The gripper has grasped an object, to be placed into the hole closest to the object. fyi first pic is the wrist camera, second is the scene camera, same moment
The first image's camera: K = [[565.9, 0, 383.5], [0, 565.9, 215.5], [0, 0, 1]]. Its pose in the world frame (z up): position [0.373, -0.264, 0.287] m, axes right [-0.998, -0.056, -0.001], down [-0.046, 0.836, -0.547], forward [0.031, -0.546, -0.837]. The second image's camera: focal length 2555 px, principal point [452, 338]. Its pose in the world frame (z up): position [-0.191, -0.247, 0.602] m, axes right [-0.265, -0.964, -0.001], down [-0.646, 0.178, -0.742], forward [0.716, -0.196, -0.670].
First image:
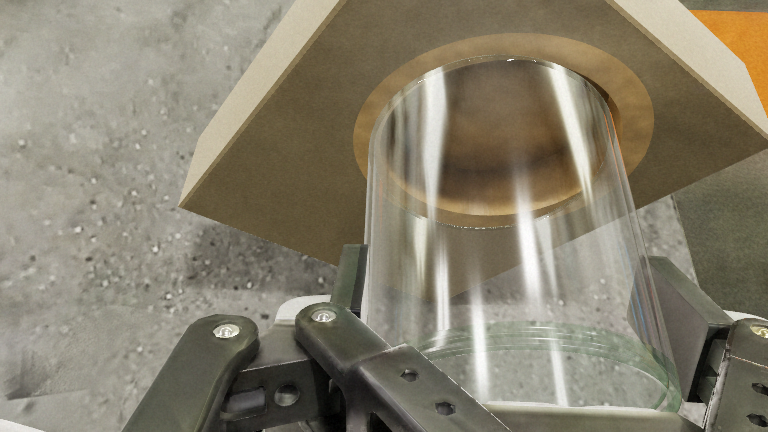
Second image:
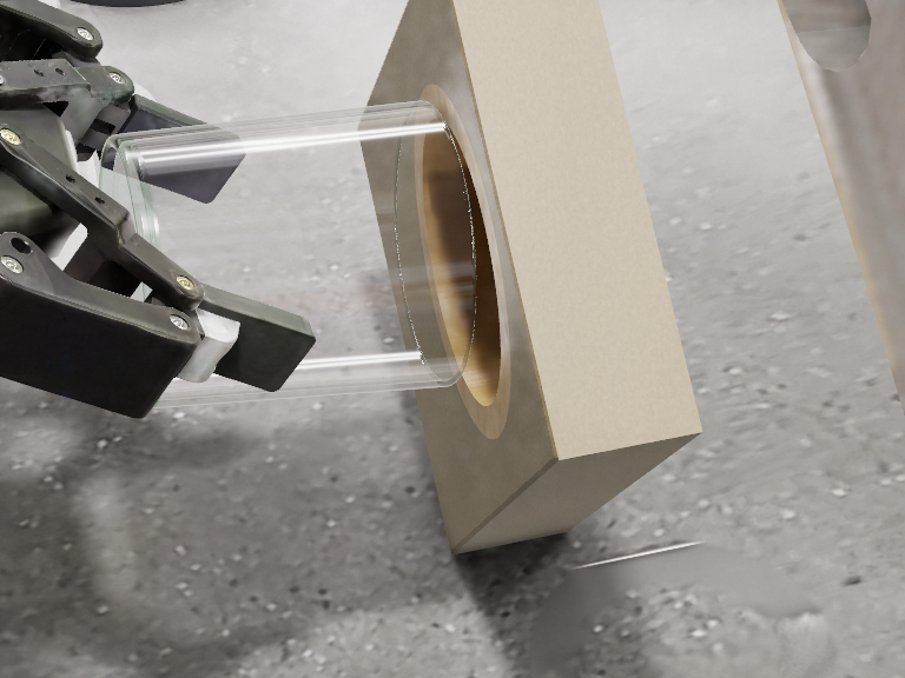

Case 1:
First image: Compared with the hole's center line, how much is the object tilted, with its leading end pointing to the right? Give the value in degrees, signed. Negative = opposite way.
-2

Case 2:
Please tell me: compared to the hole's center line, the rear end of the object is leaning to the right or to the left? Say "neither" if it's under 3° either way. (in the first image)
neither

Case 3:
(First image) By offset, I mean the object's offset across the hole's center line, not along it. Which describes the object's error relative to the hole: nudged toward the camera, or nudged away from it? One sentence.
It's nudged toward the camera.

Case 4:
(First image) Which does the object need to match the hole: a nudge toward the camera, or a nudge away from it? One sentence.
It needs a nudge away from the camera.

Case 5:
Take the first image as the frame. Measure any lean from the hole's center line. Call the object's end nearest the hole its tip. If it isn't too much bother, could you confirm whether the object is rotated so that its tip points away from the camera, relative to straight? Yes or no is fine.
Yes

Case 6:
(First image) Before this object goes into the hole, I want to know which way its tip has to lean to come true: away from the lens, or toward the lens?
Toward the lens

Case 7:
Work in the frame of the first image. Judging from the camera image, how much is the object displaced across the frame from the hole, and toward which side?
3.4 mm toward the left

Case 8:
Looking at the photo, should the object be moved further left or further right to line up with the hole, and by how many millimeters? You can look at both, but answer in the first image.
Further right, 3.4 mm
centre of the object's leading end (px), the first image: [487, 154]
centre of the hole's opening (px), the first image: [497, 150]
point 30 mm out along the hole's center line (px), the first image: [502, 222]
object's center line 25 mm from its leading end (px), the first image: [493, 210]
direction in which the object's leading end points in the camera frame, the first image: [0.05, -0.77, 0.63]
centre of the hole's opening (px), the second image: [460, 262]
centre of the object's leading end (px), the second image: [437, 243]
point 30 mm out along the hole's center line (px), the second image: [357, 281]
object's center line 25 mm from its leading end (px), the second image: [351, 251]
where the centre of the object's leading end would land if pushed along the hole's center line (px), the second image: [455, 240]
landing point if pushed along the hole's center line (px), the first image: [487, 141]
